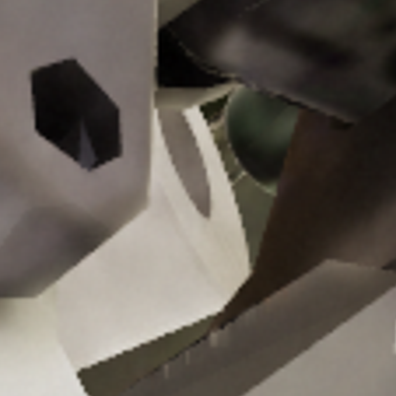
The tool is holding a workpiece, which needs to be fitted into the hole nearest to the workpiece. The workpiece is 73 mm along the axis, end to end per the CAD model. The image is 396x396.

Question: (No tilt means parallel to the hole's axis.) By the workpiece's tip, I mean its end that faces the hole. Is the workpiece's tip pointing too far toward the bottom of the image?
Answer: Yes
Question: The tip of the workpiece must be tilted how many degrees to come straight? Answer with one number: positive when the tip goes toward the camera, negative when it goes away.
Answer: +12°
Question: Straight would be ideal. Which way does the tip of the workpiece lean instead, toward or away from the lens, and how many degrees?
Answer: Away from the lens, 12°
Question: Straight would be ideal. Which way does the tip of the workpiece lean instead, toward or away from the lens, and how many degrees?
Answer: Away from the lens, 12°
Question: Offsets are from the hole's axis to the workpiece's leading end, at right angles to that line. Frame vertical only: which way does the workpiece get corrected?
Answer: Toward the top
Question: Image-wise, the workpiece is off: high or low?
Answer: Low
